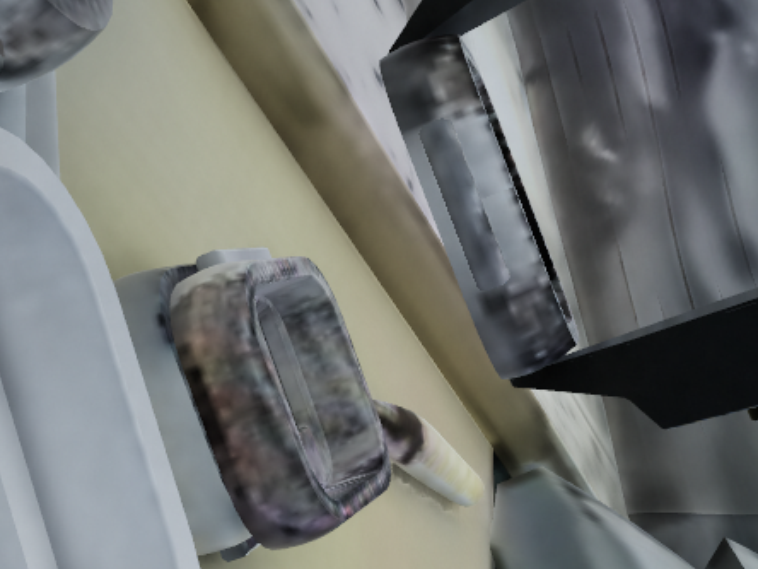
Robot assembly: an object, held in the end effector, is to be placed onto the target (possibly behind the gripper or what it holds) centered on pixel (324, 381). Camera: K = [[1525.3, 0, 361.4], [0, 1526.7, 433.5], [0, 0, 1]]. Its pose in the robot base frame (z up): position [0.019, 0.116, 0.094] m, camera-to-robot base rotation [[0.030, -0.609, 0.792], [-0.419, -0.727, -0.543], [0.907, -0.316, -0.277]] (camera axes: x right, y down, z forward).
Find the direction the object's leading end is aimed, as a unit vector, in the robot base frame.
[-0.09, 0.03, -1.00]

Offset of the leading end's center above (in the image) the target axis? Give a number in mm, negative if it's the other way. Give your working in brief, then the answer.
Leading end at [449, 222], target at [324, 381]
Gap along the axis ≈ 26.6 mm
Pushed straight on, it lands at [290, 283]
Its miss has a component of 103.8 px toward the top of the picture
Scale that way ≈ 6.49 px/mm
Offset = 103.8 / 6.49 = 16.0 mm
Answer: 16.0

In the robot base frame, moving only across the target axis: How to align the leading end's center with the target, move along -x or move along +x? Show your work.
Move toward the bottom of the picture ≈ 16.0 mm, along [-0.50, -0.87, 0.00]
Move to the far side ≈ -1.3 mm, along [0.87, -0.50, 0.00]
x: 16.0 × -0.5 + -1.3 × 0.87 = -9.1 mm
Answer: -x

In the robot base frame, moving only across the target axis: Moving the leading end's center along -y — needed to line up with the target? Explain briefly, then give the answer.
Move toward the bottom of the picture ≈ 16.0 mm, along [-0.50, -0.87, 0.00]
Move to the far side ≈ -1.3 mm, along [0.87, -0.50, 0.00]
y: 16.0 × -0.87 + -1.3 × -0.5 = -13.3 mm
Answer: Yes

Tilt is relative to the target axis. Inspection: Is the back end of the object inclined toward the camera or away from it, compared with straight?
The back end is inclined 5° away from the camera.

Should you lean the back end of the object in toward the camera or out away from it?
toward

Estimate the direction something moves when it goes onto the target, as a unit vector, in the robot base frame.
[0.00, 0.00, -1.00]

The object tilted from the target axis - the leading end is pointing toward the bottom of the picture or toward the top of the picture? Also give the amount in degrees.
1 degree down
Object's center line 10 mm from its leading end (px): [511, 197]
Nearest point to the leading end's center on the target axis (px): [484, 323]
